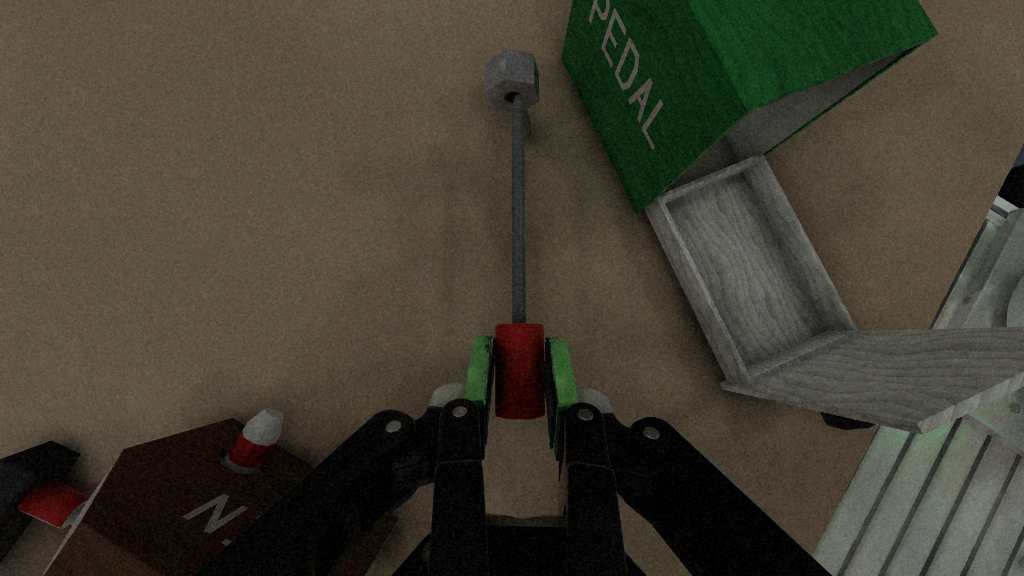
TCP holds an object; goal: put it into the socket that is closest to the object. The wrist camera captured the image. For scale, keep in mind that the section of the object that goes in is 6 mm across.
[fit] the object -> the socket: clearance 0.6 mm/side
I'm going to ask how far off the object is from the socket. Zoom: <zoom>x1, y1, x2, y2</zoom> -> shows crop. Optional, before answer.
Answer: <zoom>460, 50, 570, 160</zoom>
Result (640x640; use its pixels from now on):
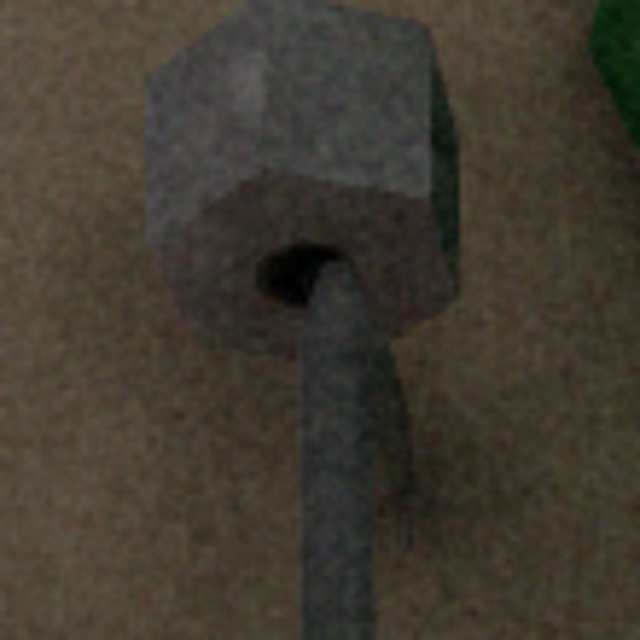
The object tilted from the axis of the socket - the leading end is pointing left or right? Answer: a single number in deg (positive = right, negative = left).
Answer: 0
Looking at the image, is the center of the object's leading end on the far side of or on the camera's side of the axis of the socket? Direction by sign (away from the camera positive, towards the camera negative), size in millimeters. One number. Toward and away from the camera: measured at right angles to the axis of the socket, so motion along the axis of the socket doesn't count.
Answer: -5.3
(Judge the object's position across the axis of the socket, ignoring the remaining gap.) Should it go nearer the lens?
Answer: No
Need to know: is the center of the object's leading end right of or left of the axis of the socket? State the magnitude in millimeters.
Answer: Right, 2.3 mm
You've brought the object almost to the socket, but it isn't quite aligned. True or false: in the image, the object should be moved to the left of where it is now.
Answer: True
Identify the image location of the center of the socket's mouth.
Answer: (307,275)
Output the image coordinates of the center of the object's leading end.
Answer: (335,266)
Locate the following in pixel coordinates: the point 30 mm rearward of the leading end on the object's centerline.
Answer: (337,616)
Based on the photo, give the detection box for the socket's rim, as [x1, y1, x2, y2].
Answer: [264, 247, 349, 302]
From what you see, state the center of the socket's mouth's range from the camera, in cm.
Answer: 20.3 cm
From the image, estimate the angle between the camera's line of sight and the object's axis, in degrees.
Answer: 54°
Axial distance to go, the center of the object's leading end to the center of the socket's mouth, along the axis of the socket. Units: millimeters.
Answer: 3.0 mm
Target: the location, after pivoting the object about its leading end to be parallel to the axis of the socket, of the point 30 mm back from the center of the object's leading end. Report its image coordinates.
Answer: (339,618)
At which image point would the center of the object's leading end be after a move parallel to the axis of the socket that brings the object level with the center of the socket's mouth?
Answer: (335,233)
